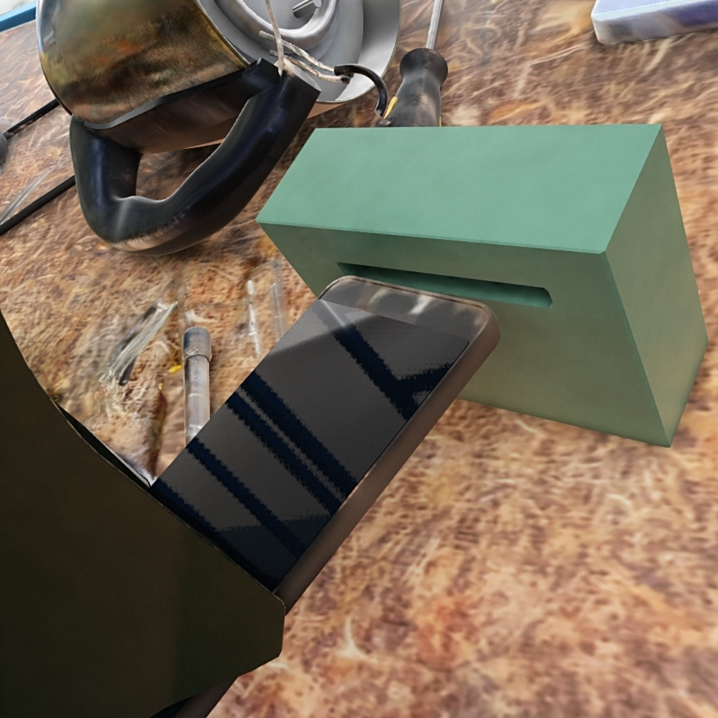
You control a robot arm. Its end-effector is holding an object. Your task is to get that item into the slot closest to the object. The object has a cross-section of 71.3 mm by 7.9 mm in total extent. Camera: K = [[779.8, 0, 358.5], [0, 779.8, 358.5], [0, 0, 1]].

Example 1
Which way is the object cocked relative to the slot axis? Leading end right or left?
right

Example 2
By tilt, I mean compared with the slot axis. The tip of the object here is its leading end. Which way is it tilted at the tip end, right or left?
right

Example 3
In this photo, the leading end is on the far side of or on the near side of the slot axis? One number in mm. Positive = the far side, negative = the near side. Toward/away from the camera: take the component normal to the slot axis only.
-5

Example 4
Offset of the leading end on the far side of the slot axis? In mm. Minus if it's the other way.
-5

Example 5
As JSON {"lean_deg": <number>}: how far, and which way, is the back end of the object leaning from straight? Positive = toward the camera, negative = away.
{"lean_deg": -4}

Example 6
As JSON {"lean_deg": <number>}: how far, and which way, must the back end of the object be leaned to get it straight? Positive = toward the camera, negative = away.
{"lean_deg": 4}

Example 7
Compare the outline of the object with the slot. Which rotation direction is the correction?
Clockwise

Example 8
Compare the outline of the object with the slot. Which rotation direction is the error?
Counterclockwise

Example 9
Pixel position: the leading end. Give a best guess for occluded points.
(417, 295)

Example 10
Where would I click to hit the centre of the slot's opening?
(436, 283)

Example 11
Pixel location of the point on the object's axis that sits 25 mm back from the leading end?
(362, 360)

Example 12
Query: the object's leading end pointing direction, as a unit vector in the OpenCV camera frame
[0.62, -0.74, 0.26]

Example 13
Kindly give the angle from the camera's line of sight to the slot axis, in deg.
62°

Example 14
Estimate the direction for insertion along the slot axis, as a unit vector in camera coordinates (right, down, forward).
[0.46, -0.82, 0.35]

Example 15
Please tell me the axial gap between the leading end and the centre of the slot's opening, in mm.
9 mm

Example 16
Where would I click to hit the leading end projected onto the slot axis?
(423, 307)

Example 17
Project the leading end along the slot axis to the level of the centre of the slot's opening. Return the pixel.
(430, 271)

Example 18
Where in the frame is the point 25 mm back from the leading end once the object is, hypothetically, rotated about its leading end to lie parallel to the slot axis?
(377, 368)
